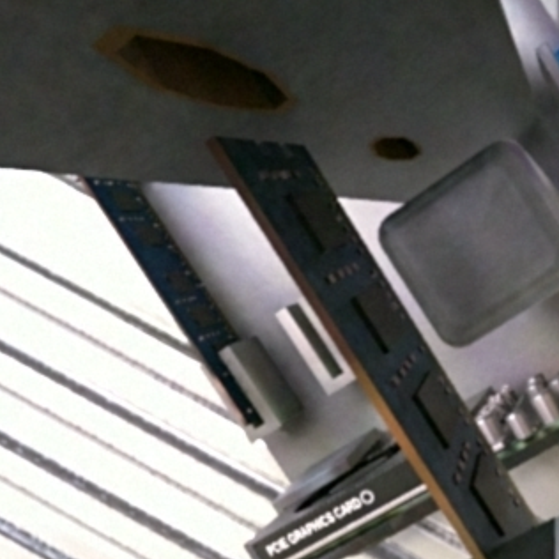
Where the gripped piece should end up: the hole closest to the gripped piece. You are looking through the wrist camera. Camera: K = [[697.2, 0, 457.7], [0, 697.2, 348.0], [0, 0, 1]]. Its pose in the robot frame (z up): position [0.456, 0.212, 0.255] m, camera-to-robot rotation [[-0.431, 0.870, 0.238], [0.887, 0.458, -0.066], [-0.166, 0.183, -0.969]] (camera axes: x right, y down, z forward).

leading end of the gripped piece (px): [262, 143]
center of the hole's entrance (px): [219, 81]
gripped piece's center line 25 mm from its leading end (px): [364, 306]
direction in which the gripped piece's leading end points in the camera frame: [-0.52, -0.84, -0.15]
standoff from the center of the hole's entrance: 3.6 mm
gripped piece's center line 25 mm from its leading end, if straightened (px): [366, 305]
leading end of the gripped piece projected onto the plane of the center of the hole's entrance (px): [247, 120]

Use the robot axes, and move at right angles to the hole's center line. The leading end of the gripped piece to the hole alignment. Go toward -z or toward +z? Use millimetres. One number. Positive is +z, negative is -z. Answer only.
13.6

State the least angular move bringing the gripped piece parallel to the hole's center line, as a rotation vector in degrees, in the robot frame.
[4, -2, 2]

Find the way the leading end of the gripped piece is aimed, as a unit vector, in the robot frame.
[-0.55, -0.83, 0.08]

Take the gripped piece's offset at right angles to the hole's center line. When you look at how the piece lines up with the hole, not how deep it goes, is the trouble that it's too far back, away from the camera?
Yes

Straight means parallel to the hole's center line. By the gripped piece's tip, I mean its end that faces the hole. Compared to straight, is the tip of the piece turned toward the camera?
Yes
